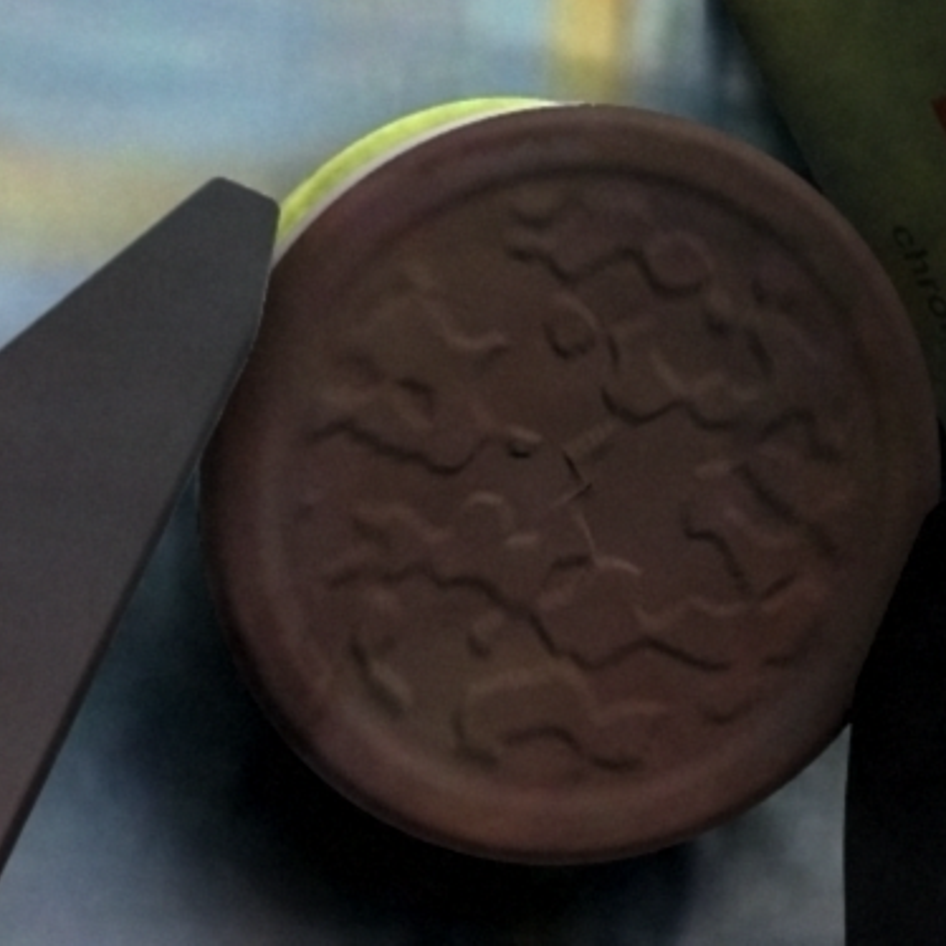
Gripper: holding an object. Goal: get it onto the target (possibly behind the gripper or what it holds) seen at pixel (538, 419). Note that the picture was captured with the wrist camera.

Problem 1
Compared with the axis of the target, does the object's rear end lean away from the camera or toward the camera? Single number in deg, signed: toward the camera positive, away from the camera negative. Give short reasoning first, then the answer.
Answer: Leading end at [561, 465]
10 mm back along its center line: [603, 502]
If it were straight, that would be at [629, 462]
The difference has a component of 27.0 px toward the camera
At about 16.15 px/mm, that's 27.0 / 16.15 = 1.7 mm
Its rear end leans asin(1.7 / 10) = 10° that way, so its leading end points away from the camera
Final answer: +10

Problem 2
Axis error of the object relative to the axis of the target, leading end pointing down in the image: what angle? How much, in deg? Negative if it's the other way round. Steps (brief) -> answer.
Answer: Leading end at [561, 465]
10 mm back along its center line: [603, 502]
If it were straight, that would be at [629, 462]
The difference has a component of 38.4 px down in the image
At about 18.06 px/mm, that's 38.4 / 18.06 = 2.1 mm
Its rear end leans asin(2.1 / 10) = 12° that way, so its leading end points up in the image
Final answer: -12

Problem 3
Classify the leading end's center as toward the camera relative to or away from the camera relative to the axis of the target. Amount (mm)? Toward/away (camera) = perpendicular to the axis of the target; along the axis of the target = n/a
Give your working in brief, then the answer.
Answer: Leading end at [561, 465], target at [538, 419]
Gap along the axis ≈ 10.7 mm
Pushed straight on, it lands at [499, 468]
Its miss has a component of 42.4 px toward the camera
Scale that way ≈ 13.73 px/mm
Offset = 42.4 / 13.73 = 3.1 mm
Final answer: 3.1 mm toward

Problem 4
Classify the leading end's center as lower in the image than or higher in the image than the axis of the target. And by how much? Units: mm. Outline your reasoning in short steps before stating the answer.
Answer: Leading end at [561, 465], target at [538, 419]
Gap along the axis ≈ 10.7 mm
Pushed straight on, it lands at [499, 468]
Its miss has a component of 45.4 px down in the image
Scale that way ≈ 14.98 px/mm
Offset = 45.4 / 14.98 = 3.0 mm
Final answer: 3.0 mm lower
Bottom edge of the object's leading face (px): [574, 822]
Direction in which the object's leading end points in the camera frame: [-0.19, -0.03, 0.98]
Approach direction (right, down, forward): [-0.35, 0.19, 0.92]
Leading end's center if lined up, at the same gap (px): [602, 412]
